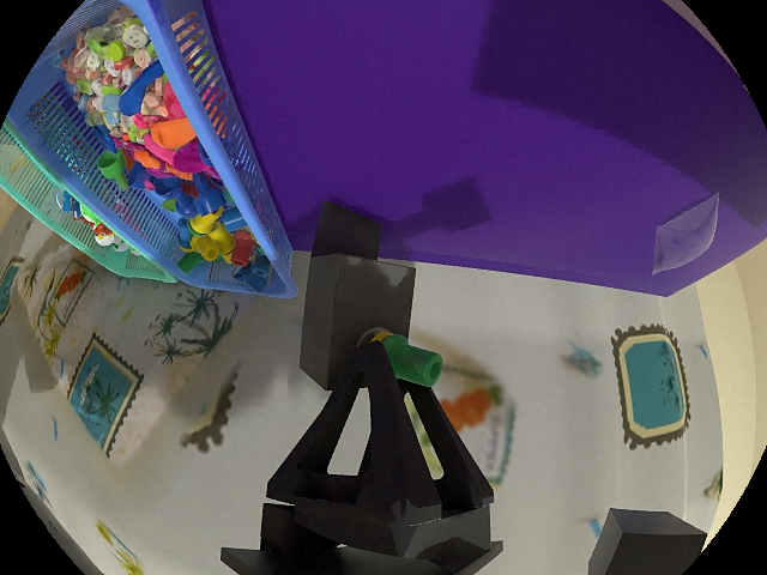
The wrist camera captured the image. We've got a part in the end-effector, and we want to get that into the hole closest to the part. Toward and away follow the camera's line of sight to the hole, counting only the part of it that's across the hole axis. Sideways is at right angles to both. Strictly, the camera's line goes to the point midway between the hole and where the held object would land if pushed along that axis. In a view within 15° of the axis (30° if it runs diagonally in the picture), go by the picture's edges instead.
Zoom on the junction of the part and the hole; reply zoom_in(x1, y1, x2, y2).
zoom_in(320, 270, 480, 430)
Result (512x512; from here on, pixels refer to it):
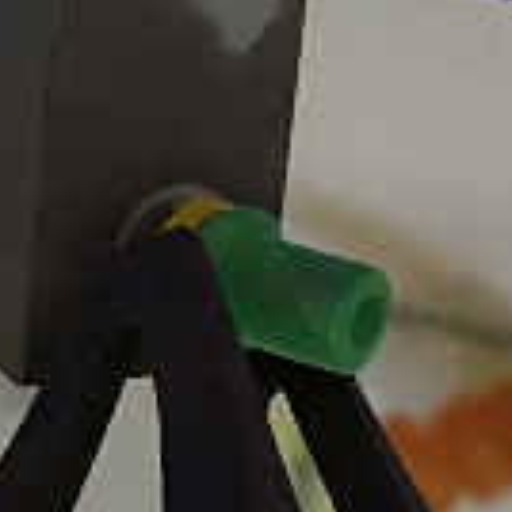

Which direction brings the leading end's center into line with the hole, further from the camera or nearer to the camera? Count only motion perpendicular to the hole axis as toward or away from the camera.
further

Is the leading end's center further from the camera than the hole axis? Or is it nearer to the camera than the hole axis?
nearer

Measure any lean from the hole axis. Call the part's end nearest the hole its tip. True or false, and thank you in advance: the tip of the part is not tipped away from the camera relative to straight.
True

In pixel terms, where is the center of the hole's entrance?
[180, 262]

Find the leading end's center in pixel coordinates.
[192, 268]

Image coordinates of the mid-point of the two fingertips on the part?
[213, 271]

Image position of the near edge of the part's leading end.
[148, 249]

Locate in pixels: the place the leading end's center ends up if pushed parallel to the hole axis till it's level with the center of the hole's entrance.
[152, 252]

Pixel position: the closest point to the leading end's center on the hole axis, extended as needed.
[221, 278]

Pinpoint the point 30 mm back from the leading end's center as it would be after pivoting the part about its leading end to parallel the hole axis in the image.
[322, 320]
